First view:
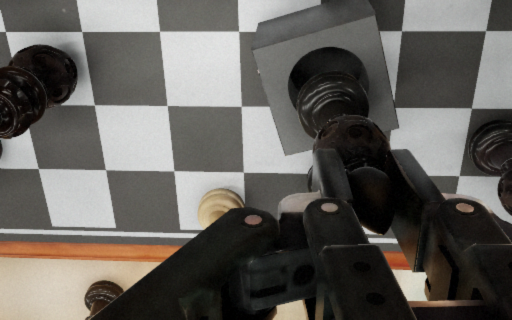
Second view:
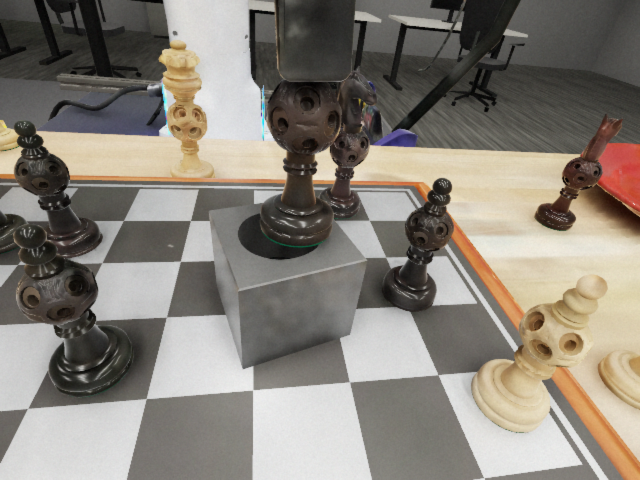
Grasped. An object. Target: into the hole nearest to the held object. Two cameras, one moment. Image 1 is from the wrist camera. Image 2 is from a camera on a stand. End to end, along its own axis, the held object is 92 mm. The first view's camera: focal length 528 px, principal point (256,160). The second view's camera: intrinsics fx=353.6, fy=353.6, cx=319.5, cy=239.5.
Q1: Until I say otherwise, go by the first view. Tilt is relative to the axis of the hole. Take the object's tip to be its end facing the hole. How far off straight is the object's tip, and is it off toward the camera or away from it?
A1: 3°, toward the camera
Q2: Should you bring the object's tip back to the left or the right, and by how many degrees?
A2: The right, 5°
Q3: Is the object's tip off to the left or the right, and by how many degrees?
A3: The left, 5°
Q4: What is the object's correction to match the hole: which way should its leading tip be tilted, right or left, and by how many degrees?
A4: Right, 5 degrees
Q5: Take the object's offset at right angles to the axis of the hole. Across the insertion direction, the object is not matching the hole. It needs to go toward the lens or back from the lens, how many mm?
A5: Toward the lens, 6 mm.
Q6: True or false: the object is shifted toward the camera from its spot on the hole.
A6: False
